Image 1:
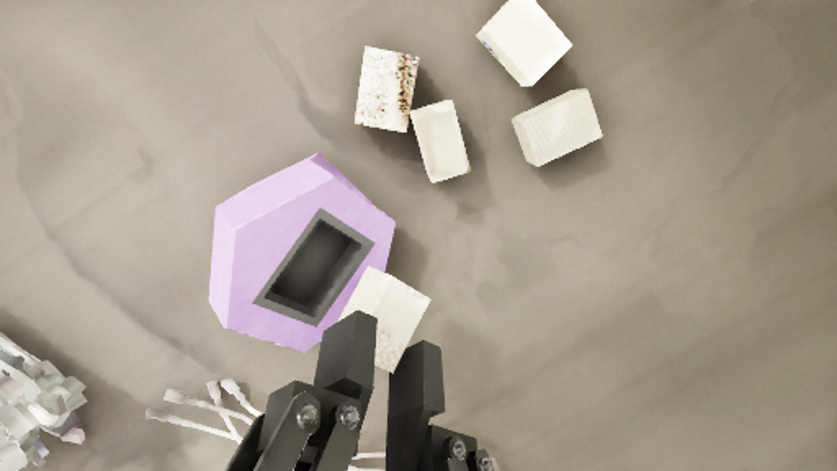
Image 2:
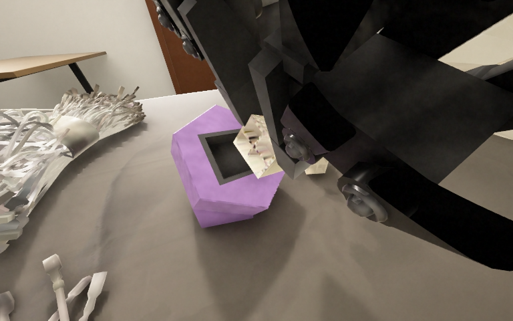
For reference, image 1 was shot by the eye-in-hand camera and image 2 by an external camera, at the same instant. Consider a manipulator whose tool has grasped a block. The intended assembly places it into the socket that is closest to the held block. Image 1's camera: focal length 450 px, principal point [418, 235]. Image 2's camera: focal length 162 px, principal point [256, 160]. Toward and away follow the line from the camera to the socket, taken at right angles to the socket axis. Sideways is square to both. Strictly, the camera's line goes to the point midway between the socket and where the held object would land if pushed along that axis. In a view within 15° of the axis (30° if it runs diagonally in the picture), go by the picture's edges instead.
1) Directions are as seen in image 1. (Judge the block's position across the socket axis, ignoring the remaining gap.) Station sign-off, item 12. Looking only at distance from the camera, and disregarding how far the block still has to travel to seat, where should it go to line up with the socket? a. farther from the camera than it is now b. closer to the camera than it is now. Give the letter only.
b
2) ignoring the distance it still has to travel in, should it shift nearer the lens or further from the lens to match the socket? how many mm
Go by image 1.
nearer the lens, 11.9 mm
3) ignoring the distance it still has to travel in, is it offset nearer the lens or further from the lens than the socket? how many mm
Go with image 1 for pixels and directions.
further from the lens, 11.9 mm
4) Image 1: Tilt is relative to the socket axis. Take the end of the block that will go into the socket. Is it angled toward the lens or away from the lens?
Away from the lens
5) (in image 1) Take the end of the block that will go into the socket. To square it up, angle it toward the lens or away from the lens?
Toward the lens
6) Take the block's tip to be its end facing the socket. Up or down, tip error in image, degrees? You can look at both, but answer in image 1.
Down 8°
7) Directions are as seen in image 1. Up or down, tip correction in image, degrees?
Up 8°
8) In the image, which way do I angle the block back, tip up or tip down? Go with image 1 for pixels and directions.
Tip up
